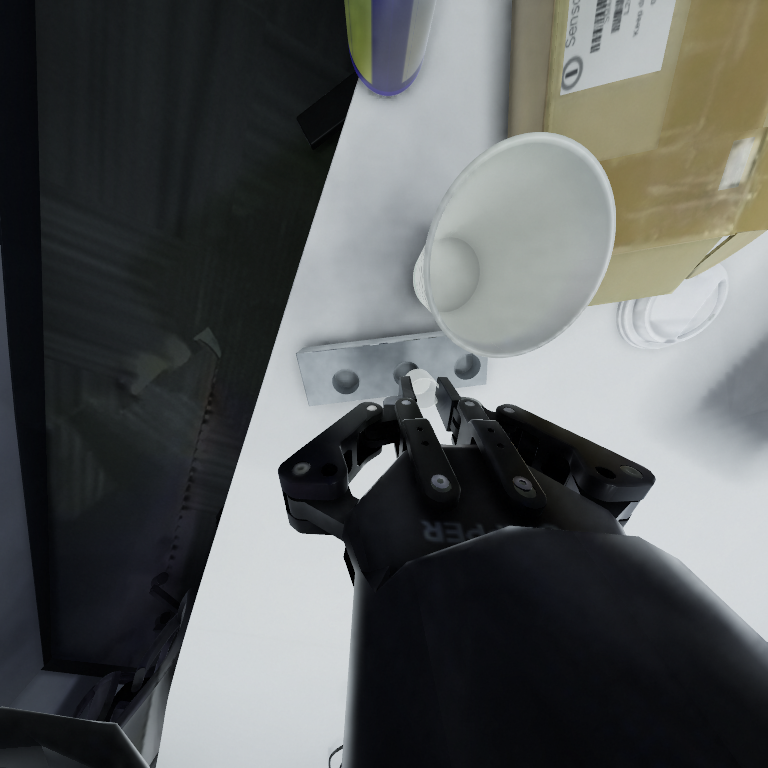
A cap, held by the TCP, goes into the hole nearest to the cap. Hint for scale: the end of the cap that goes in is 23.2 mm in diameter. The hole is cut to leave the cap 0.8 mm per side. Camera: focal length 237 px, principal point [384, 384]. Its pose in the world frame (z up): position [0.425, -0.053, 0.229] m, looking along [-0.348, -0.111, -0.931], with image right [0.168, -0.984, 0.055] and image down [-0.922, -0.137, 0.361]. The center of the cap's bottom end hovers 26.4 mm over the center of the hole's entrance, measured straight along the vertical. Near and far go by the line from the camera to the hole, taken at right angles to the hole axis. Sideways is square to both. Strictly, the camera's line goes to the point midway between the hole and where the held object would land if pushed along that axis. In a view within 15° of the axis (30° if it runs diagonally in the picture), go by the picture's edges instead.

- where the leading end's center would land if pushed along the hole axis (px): [412, 371]
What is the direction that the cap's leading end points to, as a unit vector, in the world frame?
[-0.06, -0.04, -1.00]
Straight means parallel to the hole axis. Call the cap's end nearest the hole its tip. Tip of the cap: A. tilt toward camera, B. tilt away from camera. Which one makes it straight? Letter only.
A
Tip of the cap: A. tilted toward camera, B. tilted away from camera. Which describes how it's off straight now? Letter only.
B
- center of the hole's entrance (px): [406, 374]
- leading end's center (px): [417, 381]
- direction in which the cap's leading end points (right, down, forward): [-0.02, -0.30, 0.95]
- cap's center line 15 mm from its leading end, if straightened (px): [421, 388]
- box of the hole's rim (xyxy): [393, 361, 420, 387]
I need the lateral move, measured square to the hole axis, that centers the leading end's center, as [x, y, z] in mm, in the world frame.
[-3.4, 4.3, 0.0]
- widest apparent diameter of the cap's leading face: 28 px
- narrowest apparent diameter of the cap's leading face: 26 px
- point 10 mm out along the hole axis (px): [408, 378]
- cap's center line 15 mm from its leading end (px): [420, 387]
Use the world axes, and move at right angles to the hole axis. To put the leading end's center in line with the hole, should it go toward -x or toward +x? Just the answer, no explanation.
-x
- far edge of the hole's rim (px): [412, 385]
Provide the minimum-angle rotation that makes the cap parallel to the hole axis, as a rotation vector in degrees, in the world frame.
[2, -3, 0]
